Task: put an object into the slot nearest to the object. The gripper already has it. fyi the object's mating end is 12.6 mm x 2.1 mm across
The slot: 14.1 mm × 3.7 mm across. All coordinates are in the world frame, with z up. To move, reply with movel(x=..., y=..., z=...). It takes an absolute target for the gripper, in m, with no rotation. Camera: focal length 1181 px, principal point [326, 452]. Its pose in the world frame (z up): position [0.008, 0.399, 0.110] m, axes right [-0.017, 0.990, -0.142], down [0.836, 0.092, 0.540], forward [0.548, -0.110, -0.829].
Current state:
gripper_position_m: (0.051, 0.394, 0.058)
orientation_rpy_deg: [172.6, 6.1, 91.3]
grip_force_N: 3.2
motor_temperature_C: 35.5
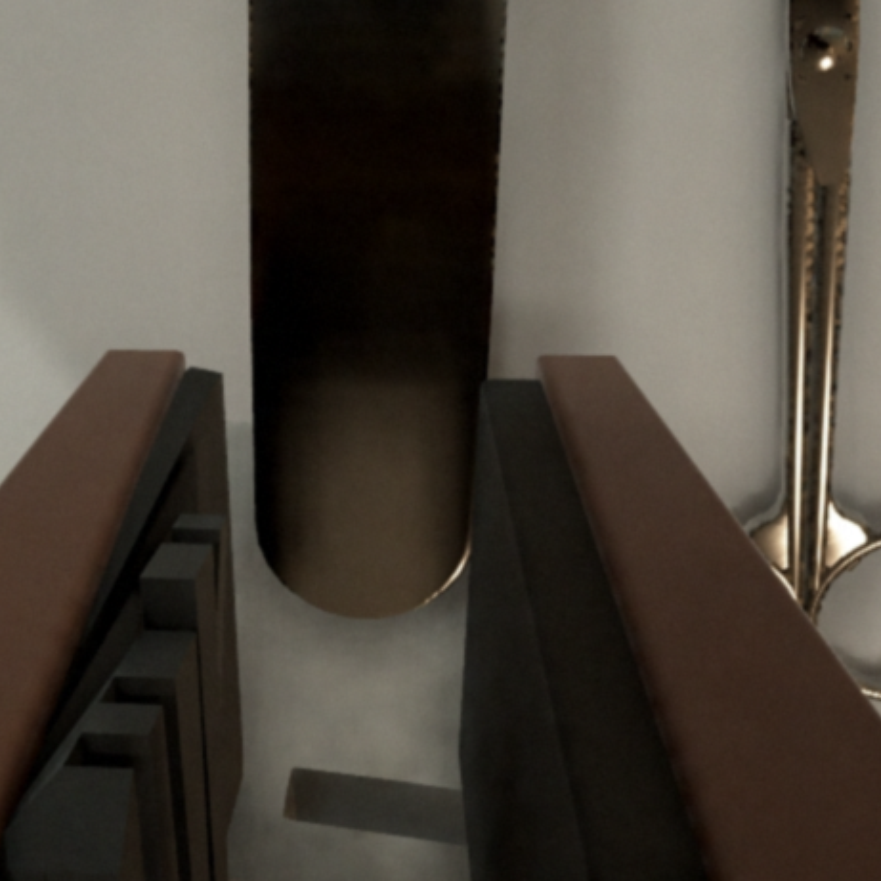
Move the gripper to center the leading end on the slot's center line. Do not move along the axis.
movel(x=0.053, y=0.397, z=0.064)

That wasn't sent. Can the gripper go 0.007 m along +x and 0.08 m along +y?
movel(x=0.058, y=0.474, z=0.058)
